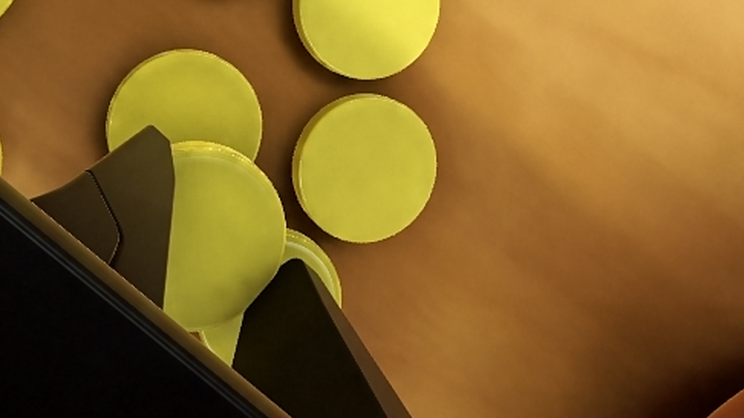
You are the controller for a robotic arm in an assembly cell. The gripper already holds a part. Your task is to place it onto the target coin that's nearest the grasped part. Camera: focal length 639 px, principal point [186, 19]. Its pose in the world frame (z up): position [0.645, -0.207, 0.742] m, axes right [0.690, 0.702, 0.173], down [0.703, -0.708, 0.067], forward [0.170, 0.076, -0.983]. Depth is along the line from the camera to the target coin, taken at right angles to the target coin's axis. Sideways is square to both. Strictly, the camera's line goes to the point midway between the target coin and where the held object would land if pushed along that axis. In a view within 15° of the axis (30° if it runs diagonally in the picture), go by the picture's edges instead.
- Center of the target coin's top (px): [186, 130]
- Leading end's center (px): [191, 231]
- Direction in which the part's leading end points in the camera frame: [-0.18, -0.06, 0.98]
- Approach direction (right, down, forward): [-0.17, -0.07, 0.98]
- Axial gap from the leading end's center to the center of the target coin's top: 16.5 mm
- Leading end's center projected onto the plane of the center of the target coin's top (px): [174, 195]
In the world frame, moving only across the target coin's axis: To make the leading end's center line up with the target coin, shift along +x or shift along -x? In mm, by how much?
-x, 6.8 mm
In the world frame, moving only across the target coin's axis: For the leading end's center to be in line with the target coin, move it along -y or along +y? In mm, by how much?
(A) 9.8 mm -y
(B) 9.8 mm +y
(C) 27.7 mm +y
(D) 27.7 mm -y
B
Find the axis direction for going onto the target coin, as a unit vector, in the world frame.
[0.00, 0.00, -1.00]
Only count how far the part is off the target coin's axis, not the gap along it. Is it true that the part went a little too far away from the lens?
Yes
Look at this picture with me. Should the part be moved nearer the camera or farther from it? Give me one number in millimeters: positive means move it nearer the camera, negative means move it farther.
+9.2 mm
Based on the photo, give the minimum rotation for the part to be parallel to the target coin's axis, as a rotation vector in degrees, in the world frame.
[0, 0, 0]
